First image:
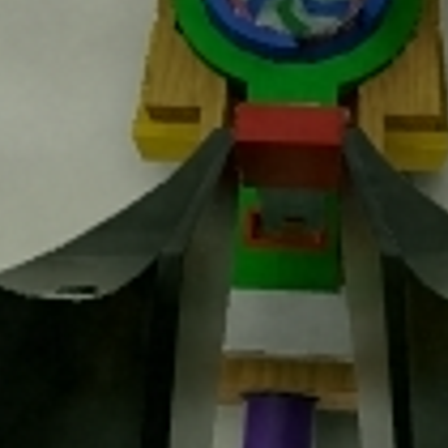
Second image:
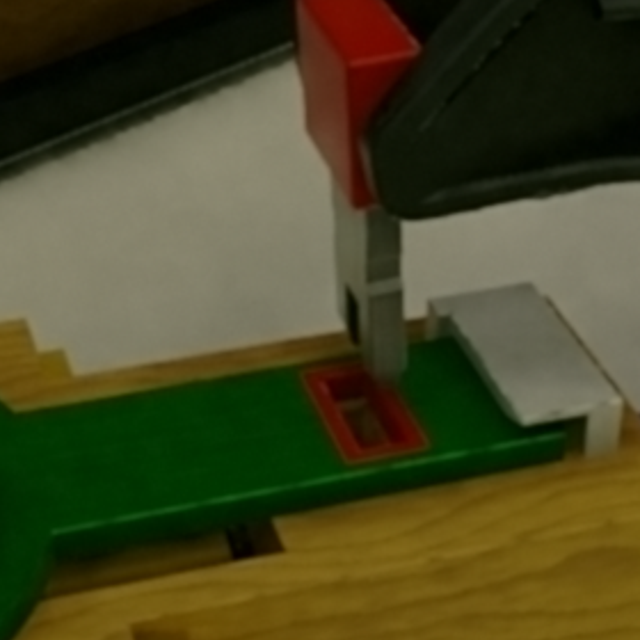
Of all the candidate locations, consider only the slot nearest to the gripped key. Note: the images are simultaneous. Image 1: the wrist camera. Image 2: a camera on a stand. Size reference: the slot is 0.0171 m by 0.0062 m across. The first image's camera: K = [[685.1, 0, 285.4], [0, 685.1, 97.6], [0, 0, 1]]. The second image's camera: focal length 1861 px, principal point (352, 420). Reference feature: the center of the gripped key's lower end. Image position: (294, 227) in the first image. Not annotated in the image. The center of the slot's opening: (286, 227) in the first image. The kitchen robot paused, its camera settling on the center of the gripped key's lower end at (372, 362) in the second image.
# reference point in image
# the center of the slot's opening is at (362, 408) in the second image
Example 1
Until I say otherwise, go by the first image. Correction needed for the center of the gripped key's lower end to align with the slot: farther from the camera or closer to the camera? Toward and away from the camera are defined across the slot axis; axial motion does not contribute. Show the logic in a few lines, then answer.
The first image: bottom at (294, 227), slot at (286, 227)
The second image: bottom at (372, 362), slot at (362, 408)
Let g be the gap along the axis, d the offset away from the first image's camera, and s the offset to the right in the first image
s ≈ 2.1 mm
In the first image it looks 0.1 mm out along the axis: 0.35 g + 0.94 d - 0.01 s = 0.1
In the second image it looks 6.5 mm out along the axis: 0.82 g - 0.21 d + 0.54 s = 6.5
Solving: g = 6.0 mm, d = -2.1 mm
=> farther
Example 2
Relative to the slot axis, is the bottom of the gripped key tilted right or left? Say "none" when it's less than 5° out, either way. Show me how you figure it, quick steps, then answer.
Bottom at (294, 227)
50 mm back along its center line: (289, 127)
If it were straight, that would be at (294, 139)
The difference has a component of 5.3 px left
At about 4.97 px/mm, that's 5.3 / 4.97 = 1.1 mm
Its upper end leans asin(1.1 / 50) = 1° that way, so its bottom points right
=> none
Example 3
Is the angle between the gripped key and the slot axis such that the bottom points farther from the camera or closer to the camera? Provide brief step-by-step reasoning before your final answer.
If it were straight, the gripped key would be seen about 20° from end-on
It's seen about 23° from end-on
Its upper end leans 23 - 20 = 3° farther from the camera, so its bottom points closer to the camera
=> closer
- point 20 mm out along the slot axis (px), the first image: (285, 199)
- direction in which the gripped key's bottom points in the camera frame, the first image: [0.03, 0.56, 0.83]
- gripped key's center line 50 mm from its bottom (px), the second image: (358, 33)
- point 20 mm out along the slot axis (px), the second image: (363, 287)
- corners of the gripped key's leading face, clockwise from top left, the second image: (345, 336), (367, 331), (400, 388), (376, 393)
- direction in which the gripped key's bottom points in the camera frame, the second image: [0.04, 0.79, 0.61]
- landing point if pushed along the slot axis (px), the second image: (371, 397)
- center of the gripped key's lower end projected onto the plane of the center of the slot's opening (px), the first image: (294, 235)
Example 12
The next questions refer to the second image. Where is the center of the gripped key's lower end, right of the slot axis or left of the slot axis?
right
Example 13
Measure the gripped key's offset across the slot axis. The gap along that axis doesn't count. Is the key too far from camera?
Yes
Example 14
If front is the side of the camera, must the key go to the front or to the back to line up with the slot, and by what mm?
To the front, 2.7 mm.
